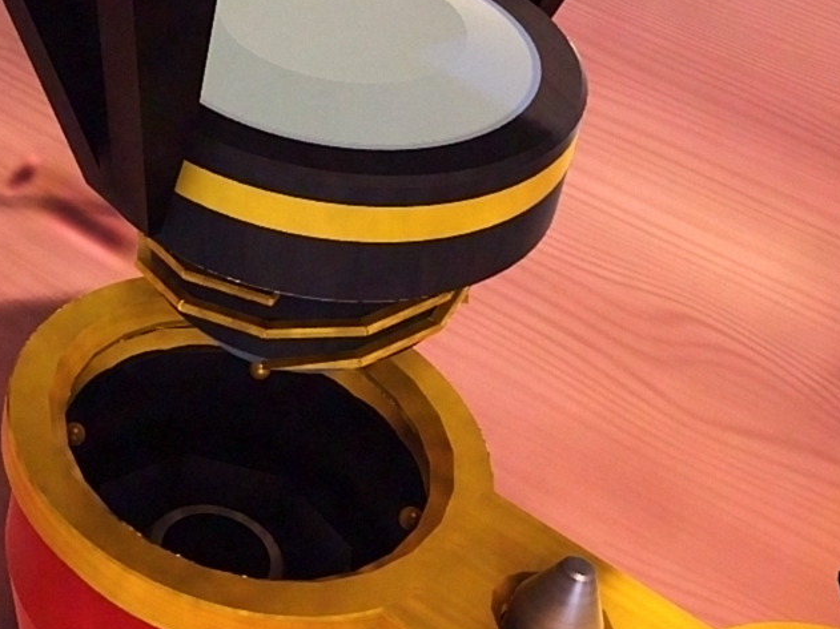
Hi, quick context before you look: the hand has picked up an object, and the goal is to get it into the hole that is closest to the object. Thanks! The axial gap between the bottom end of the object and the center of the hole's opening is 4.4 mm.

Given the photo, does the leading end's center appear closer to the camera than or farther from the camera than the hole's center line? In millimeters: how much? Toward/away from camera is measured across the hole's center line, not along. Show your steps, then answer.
Leading end at x=295, y=296, hole at x=253, y=422
Gap along the axis ≈ 4.4 mm
Pushed straight in, it lands at x=286, y=324
Its miss has a component of 103.6 px farther from the camera
Scale that way ≈ 5.49 px/mm
Offset = 103.6 / 5.49 = 18.9 mm
Answer: farther, 18.9 mm
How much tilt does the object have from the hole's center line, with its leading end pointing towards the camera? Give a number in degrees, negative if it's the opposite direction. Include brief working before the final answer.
If it were straight, the object would be seen about 54° from end-on
It's seen about 52° from end-on
Its rear end leans 54 - 52 = 2° closer to the camera, so its leading end points farther from the camera
Answer: -2
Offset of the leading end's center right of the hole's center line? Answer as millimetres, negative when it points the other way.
0.5
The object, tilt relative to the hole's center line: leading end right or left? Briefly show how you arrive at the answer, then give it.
Leading end at x=295, y=296
30 mm back along its center line: x=332, y=78
If it were straight, that would be at x=358, y=77
The difference has a component of 25.4 px left
At about 9.41 px/mm, that's 25.4 / 9.41 = 2.7 mm
Its rear end leans asin(2.7 / 30) = 5° that way, so its leading end points right
Answer: right
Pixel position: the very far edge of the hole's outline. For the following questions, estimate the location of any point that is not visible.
x=287, y=308
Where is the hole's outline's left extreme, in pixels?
x=61, y=364
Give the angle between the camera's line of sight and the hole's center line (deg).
49°
